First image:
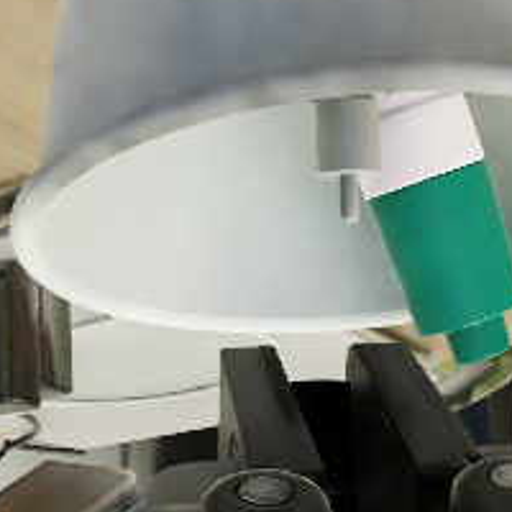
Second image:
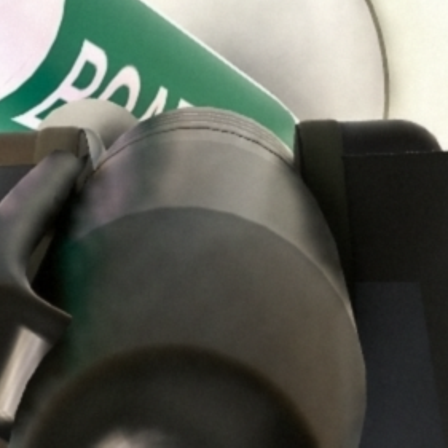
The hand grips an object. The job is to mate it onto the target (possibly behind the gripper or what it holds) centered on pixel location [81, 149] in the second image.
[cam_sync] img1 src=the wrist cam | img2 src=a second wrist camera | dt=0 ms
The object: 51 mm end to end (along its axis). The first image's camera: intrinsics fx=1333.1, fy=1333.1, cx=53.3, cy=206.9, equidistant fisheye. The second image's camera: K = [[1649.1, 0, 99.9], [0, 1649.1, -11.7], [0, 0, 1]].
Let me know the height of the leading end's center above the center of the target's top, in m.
0.0230 m
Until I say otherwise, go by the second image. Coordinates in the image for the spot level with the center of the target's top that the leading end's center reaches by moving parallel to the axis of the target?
(209, 167)
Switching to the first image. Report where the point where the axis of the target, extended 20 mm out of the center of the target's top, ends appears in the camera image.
(366, 366)
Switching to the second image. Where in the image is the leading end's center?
(199, 223)
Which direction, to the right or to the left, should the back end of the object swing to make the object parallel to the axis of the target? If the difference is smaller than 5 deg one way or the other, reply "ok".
ok
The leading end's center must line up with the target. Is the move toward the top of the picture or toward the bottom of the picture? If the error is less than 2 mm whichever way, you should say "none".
none
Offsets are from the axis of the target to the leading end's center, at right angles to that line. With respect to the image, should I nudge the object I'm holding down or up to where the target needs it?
up
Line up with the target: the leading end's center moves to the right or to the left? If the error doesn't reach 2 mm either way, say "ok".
left
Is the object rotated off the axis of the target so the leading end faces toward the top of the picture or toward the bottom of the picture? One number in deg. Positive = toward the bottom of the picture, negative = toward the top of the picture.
1.9
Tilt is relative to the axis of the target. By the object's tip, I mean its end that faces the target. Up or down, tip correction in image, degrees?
Up 1.9°
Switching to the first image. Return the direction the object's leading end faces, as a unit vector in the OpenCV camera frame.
[-0.02, -0.94, 0.34]
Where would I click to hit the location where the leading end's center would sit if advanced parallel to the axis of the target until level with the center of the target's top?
(290, 220)
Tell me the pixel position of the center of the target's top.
(351, 222)
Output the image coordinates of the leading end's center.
(306, 389)
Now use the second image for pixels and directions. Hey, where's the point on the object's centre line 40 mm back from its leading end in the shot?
(177, 404)
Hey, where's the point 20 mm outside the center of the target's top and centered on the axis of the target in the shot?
(44, 191)
